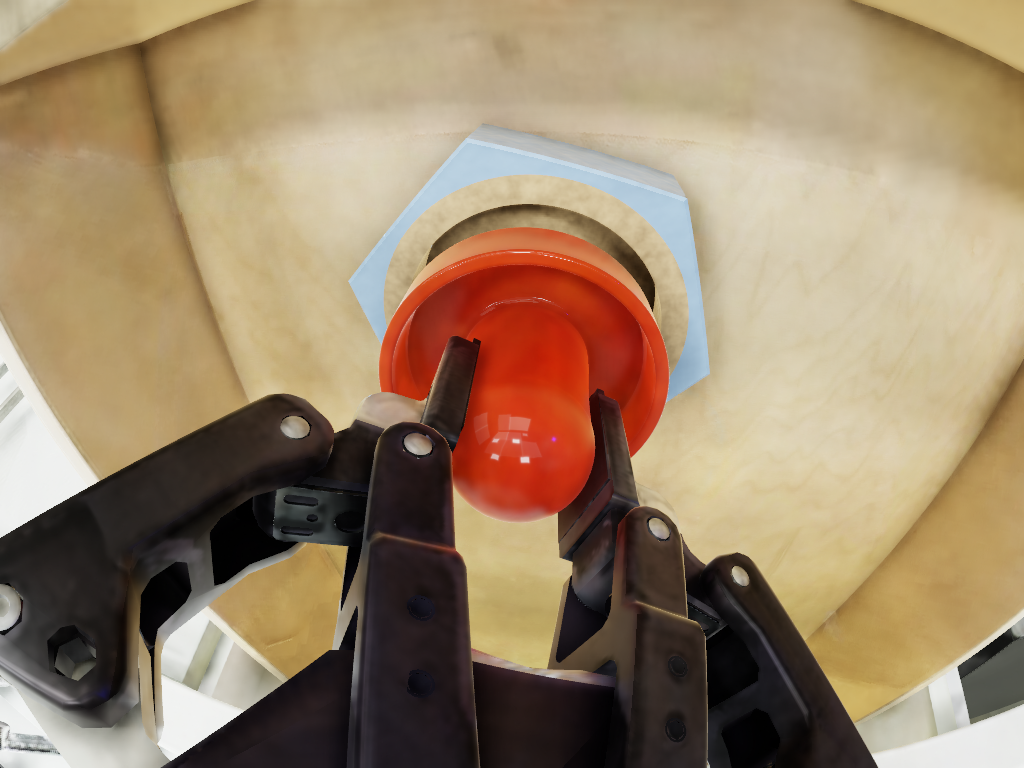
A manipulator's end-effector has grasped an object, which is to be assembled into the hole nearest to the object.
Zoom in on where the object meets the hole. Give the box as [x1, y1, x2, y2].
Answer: [330, 190, 830, 690]
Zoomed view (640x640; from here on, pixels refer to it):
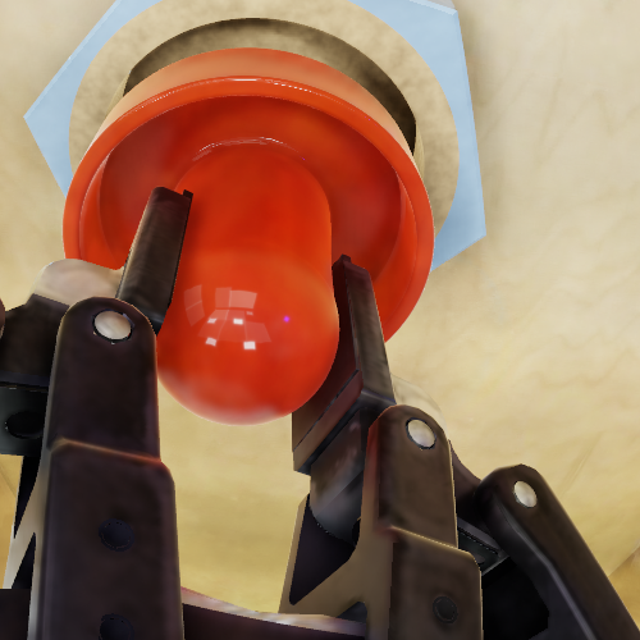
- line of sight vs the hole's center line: 33 deg
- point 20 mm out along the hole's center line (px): (249, 227)
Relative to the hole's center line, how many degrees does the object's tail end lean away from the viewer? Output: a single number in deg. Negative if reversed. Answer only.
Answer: -6
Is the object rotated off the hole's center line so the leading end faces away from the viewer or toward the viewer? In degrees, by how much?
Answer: 6 deg away
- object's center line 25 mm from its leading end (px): (245, 275)
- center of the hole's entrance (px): (259, 174)
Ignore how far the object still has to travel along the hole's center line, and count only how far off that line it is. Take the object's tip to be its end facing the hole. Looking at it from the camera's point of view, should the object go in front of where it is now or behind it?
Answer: front
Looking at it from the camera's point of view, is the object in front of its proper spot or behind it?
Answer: behind
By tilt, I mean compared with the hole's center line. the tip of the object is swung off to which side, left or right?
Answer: left
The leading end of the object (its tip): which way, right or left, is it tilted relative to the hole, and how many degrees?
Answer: Left, 3°
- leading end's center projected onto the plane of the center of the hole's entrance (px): (254, 185)
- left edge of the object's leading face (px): (85, 185)
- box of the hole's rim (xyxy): [101, 17, 423, 295]
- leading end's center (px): (249, 209)
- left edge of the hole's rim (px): (100, 147)
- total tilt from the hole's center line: 7 deg
